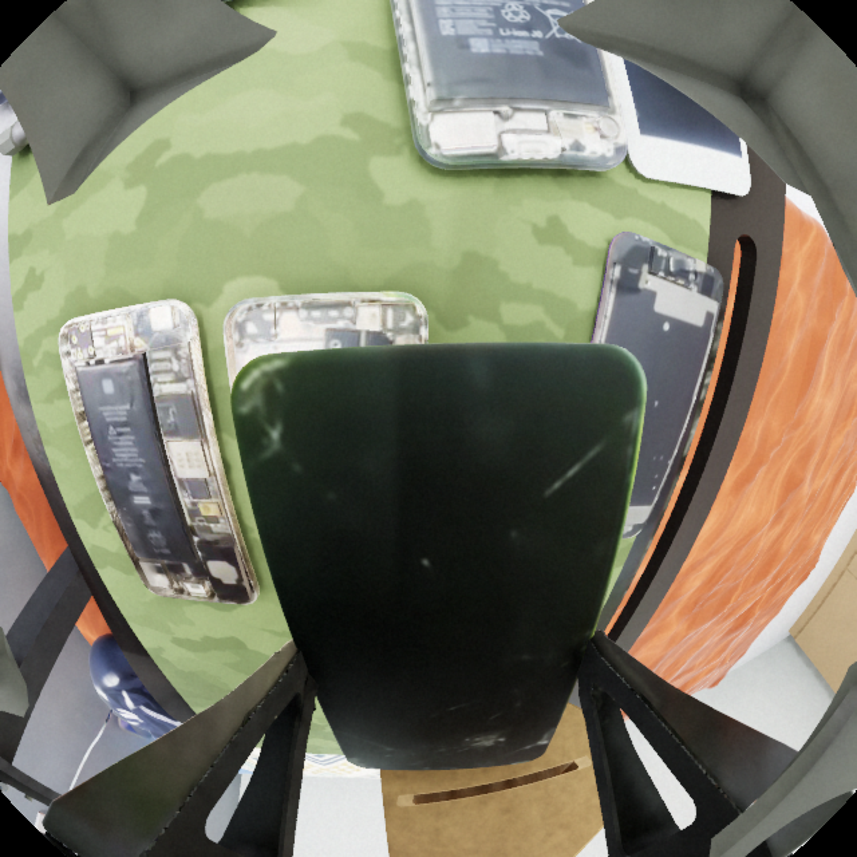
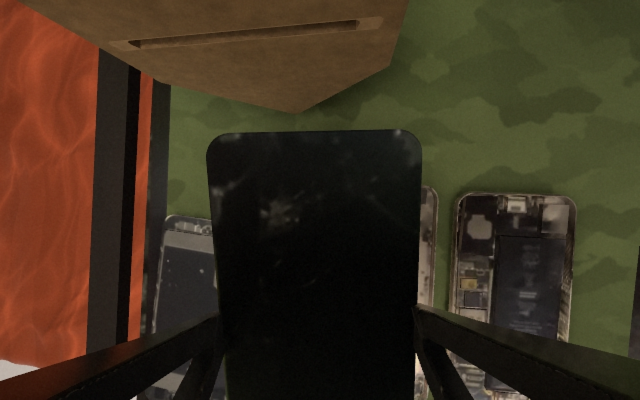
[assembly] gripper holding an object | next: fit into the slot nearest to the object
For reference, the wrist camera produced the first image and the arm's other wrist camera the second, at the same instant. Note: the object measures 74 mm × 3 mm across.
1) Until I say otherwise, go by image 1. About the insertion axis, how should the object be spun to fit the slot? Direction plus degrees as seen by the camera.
CCW 7°
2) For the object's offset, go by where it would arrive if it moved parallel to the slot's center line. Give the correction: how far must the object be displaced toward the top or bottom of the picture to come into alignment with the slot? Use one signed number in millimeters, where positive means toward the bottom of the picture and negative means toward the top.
+3.8 mm
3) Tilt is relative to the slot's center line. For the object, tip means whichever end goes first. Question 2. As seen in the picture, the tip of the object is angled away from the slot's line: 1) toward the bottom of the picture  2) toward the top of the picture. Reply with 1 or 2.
1
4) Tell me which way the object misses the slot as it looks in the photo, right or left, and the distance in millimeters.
Left, 23.2 millimeters
